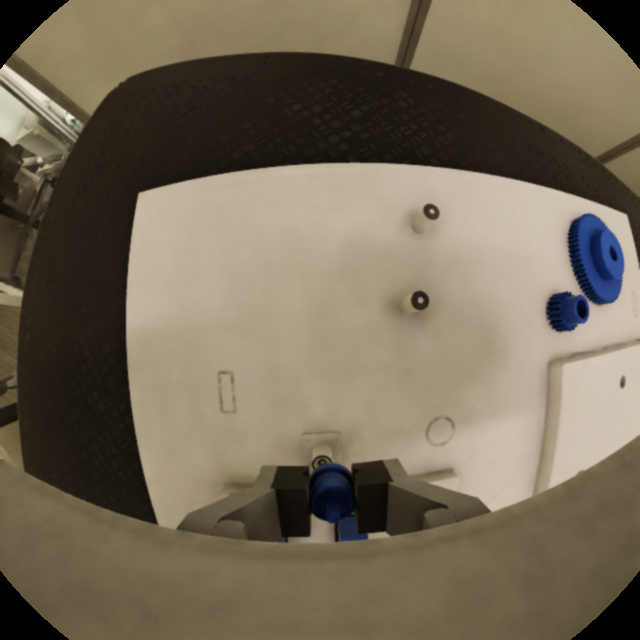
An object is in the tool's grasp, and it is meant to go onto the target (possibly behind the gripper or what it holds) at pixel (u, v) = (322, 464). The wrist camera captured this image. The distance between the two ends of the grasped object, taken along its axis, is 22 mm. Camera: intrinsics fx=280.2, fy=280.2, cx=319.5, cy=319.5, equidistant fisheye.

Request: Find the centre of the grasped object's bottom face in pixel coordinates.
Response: [331, 481]
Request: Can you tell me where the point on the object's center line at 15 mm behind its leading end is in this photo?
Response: [332, 505]
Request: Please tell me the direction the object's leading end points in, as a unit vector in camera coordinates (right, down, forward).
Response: [0.01, 0.06, 1.00]
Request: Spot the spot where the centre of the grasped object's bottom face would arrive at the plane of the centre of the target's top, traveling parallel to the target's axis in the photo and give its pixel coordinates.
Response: [329, 457]
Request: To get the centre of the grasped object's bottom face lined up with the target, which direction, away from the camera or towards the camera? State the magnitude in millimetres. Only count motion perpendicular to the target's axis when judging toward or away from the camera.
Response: 3.3 mm away
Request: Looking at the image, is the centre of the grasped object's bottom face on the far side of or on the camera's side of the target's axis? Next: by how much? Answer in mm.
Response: 3.3 mm to the camera's side
